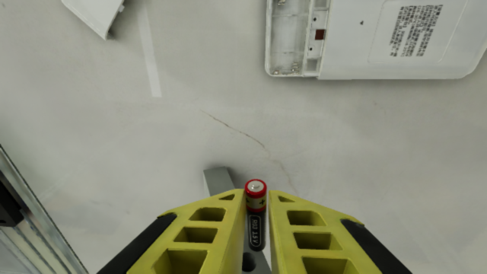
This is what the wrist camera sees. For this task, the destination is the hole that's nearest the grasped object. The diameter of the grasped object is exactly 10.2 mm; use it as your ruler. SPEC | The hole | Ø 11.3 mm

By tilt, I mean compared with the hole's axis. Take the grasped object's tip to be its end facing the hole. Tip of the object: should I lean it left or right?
Left.
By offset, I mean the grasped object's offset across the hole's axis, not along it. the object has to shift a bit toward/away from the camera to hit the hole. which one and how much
toward, 2.6 mm
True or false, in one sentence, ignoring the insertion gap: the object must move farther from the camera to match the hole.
False, it must not move farther from the camera.
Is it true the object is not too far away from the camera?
No
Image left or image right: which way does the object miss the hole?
Image right
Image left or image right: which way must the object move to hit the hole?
Image left
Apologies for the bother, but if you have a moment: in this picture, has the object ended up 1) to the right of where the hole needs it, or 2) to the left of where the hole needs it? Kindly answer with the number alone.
1
